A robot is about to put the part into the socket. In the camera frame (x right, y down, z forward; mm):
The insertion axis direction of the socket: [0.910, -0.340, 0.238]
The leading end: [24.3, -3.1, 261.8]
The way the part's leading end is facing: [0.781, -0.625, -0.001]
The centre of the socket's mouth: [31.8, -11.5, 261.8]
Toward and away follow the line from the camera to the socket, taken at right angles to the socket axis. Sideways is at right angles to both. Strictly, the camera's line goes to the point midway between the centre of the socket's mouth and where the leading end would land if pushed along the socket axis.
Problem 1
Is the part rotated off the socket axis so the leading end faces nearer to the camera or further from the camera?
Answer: Nearer
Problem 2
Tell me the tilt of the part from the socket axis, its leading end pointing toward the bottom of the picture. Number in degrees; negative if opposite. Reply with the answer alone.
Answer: -18
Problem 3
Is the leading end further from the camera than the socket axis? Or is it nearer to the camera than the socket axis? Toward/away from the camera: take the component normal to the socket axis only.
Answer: Further
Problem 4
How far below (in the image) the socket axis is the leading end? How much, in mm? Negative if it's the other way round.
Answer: 5
